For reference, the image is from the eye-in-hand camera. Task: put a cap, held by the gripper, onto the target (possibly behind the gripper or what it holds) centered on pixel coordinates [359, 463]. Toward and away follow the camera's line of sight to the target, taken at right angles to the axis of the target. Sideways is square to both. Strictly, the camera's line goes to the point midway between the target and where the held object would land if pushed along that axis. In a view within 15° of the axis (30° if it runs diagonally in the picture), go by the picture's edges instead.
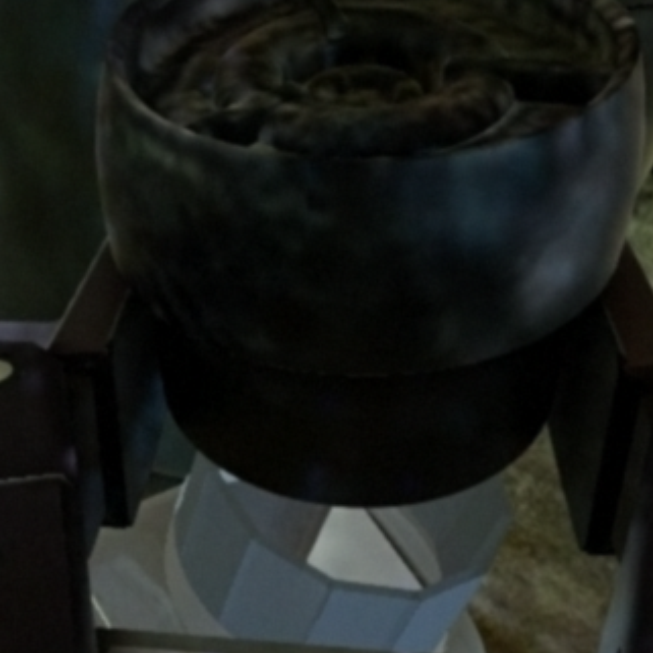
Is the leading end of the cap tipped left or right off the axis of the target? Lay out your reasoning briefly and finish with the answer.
Leading end at [352, 364]
30 mm back along its center line: [361, 144]
If it were straight, that would be at [443, 152]
The difference has a component of 76.7 px left
At about 9.92 px/mm, that's 76.7 / 9.92 = 7.7 mm
Its top leans asin(7.7 / 30) = 15° that way, so its leading end points right
Answer: right

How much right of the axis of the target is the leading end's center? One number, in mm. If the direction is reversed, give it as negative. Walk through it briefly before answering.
Leading end at [352, 364], target at [359, 463]
Gap along the axis ≈ 13.8 mm
Pushed straight on, it lands at [320, 440]
Its miss has a component of 45.7 px left
Scale that way ≈ 7.79 px/mm
Offset = 45.7 / 7.79 = 5.9 mm
Answer: -5.9

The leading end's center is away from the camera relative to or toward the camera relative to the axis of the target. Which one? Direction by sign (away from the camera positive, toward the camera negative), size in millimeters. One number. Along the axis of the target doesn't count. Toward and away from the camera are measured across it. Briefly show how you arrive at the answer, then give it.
Leading end at [352, 364], target at [359, 463]
Gap along the axis ≈ 13.8 mm
Pushed straight on, it lands at [320, 440]
Its miss has a component of 4.7 px away from the camera
Scale that way ≈ 5.33 px/mm
Offset = 4.7 / 5.33 = 0.9 mm
Answer: 0.9
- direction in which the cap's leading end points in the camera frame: [0.07, 0.74, 0.66]
